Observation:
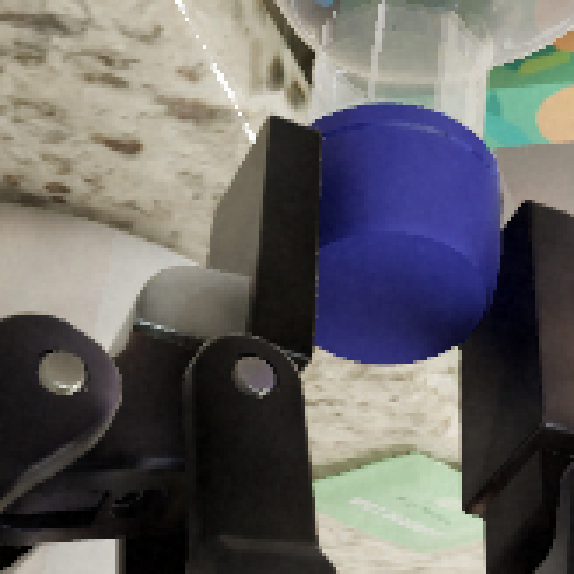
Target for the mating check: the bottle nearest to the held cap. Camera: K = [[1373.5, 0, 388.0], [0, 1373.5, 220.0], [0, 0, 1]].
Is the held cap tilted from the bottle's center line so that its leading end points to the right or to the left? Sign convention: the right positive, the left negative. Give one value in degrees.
-5

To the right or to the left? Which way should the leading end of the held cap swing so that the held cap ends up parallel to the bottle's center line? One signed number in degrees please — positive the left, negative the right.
-5

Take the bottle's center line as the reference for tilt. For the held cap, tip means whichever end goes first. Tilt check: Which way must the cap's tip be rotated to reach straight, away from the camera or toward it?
The tip must be rotated 16° toward the camera.

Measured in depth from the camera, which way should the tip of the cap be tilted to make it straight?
Toward the camera
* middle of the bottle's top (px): (390,151)
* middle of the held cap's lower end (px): (385,187)
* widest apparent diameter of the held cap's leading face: 231 px
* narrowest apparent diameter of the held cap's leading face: 169 px
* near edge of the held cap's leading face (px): (393,96)
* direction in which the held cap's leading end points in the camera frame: [-0.01, -0.69, 0.72]
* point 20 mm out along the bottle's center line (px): (375,275)
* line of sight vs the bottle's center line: 56 degrees
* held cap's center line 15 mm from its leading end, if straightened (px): (374,282)
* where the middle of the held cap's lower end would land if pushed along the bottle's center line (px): (391,142)
